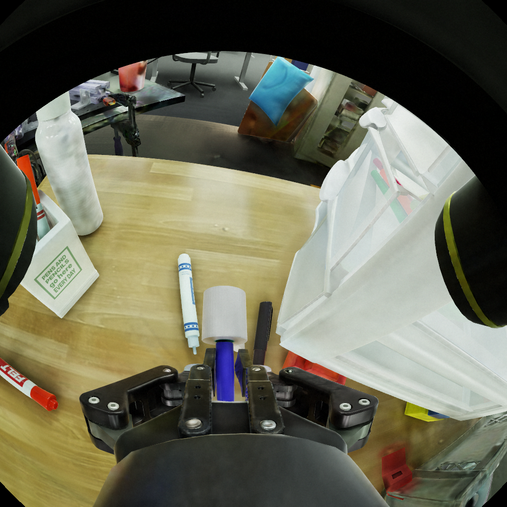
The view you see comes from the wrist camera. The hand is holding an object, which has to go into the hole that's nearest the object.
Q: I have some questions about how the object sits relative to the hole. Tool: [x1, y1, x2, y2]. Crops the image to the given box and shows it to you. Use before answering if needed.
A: [180, 320, 280, 420]
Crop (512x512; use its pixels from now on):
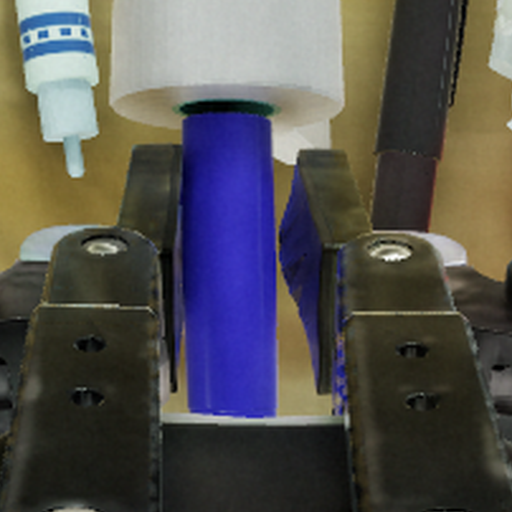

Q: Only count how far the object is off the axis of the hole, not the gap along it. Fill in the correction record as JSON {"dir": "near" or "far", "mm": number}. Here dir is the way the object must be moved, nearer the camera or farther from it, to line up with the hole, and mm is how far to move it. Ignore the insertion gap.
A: {"dir": "far", "mm": 3.4}

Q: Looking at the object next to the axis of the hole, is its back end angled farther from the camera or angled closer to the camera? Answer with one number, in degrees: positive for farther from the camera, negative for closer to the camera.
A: 0
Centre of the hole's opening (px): (226, 110)
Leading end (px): (226, 121)
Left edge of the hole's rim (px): (178, 109)
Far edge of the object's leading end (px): (226, 129)
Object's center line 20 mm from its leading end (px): (228, 249)
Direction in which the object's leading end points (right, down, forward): [-0.05, -0.83, 0.55]
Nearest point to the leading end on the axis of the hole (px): (226, 125)
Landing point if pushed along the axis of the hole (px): (226, 105)
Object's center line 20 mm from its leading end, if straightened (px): (228, 249)
